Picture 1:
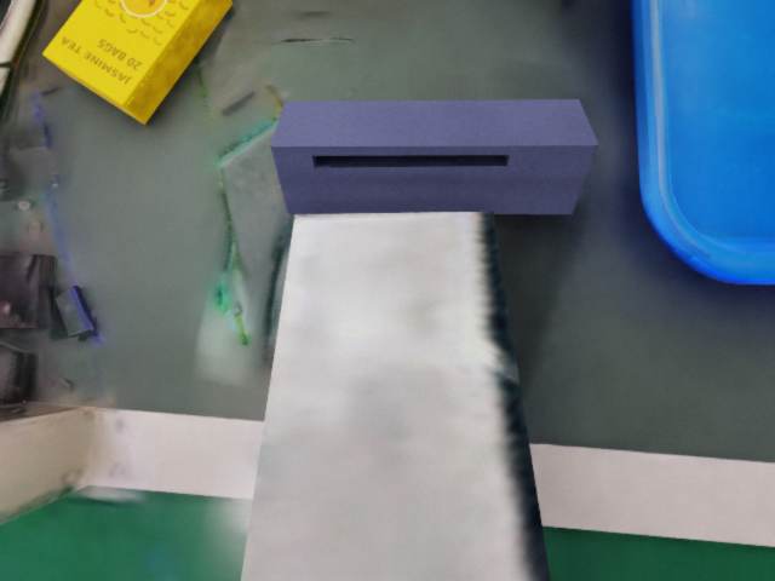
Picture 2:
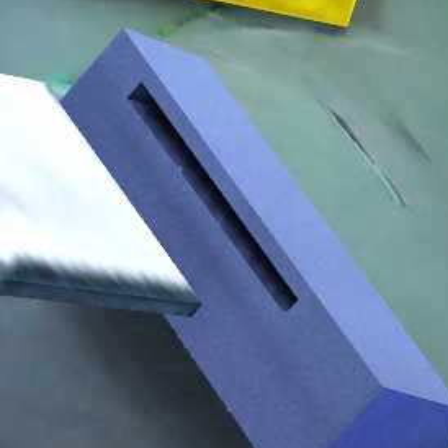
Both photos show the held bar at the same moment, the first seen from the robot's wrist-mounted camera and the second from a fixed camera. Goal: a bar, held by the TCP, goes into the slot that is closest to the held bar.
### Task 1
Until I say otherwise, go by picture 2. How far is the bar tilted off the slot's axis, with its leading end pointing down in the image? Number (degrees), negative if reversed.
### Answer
-6.5

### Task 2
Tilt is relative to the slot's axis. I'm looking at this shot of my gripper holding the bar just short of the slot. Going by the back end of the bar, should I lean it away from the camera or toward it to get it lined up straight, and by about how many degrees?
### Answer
Toward the camera, 2.1°

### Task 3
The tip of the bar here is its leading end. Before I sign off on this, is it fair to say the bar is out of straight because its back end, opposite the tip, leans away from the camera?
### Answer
Yes

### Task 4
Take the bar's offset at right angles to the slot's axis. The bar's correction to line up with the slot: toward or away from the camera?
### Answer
Toward

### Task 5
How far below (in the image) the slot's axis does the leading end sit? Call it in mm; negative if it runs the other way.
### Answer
7.7

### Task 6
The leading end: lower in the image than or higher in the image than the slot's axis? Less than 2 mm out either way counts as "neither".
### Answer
Lower
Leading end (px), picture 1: x=393, y=217
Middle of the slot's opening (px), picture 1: x=409, y=161
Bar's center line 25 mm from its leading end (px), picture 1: x=393, y=268
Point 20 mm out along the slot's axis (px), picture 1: x=409, y=193
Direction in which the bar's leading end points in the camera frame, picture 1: [0.01, -0.84, 0.54]
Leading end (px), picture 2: x=115, y=197
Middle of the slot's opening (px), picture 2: x=210, y=196
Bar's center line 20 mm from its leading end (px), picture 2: x=57, y=188
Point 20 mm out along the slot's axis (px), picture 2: x=159, y=178
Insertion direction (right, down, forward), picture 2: [0.55, 0.21, 0.81]
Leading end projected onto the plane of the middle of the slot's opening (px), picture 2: x=166, y=214
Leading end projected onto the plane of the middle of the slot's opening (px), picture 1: x=394, y=186

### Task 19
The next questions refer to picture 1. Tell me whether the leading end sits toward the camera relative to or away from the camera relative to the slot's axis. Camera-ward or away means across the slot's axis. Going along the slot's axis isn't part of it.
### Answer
Away
